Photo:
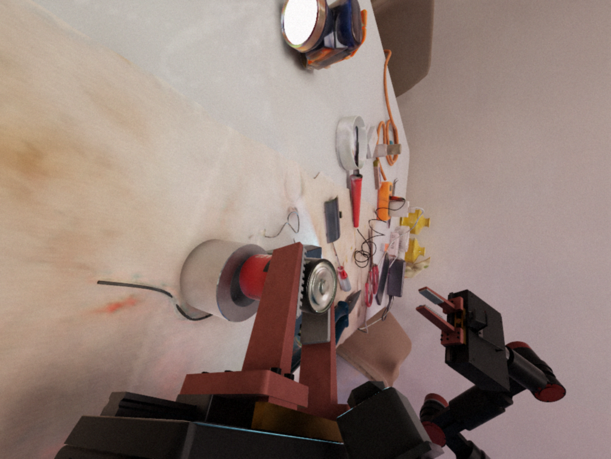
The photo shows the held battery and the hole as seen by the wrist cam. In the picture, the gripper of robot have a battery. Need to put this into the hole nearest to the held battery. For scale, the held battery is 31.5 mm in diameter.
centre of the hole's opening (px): [248, 282]
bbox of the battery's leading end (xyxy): [238, 254, 272, 298]
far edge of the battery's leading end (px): [272, 280]
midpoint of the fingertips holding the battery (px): [305, 267]
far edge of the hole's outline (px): [262, 285]
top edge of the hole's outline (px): [255, 259]
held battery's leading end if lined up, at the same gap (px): [253, 283]
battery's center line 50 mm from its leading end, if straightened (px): [318, 290]
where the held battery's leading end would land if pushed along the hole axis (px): [252, 275]
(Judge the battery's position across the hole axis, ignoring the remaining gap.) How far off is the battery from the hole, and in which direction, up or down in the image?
6 mm up
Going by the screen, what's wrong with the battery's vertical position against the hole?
It's high
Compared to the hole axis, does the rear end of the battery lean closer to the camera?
yes
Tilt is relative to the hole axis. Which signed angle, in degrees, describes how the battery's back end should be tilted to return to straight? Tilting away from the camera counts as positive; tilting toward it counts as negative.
+10°
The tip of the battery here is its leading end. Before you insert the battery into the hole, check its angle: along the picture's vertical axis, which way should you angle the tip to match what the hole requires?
Up
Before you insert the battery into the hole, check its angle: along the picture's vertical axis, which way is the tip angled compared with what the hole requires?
Down
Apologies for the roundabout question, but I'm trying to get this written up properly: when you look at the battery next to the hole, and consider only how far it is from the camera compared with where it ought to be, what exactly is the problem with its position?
It's too far from the camera
